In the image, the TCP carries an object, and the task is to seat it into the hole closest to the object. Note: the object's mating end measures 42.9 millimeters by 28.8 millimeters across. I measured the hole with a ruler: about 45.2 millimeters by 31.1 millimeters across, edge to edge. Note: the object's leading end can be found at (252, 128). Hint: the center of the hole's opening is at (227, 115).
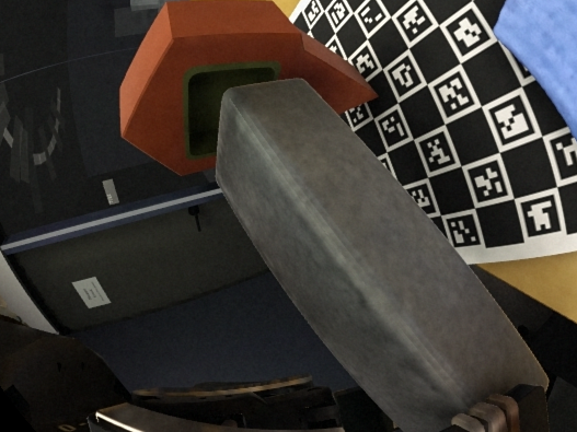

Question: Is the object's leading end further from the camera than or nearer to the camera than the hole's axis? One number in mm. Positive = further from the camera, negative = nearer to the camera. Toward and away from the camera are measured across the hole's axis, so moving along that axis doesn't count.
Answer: -5.8
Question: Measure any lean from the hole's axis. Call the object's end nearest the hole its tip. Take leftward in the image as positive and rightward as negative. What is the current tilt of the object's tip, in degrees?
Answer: 8°
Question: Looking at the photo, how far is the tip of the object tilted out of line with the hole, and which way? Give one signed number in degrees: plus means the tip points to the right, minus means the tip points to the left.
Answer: -8°
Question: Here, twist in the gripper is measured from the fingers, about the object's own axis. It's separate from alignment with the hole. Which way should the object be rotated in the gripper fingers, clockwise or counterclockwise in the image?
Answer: Counterclockwise
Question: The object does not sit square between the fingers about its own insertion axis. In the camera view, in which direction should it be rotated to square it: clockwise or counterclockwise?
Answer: Counterclockwise
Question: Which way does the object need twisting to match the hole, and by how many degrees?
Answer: Counterclockwise, 2°
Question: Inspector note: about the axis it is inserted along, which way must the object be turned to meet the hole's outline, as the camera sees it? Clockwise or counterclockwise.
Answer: counterclockwise
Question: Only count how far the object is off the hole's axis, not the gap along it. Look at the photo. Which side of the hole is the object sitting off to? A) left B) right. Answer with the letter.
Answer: B
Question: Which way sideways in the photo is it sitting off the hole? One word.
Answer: right
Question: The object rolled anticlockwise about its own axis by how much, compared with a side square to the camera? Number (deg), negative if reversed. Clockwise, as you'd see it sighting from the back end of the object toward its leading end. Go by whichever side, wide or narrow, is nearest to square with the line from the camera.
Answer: -32
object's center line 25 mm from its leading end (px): (292, 185)
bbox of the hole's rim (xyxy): [188, 65, 277, 158]
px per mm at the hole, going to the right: 2.6
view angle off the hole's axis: 50°
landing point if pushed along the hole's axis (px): (239, 99)
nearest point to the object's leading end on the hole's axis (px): (239, 145)
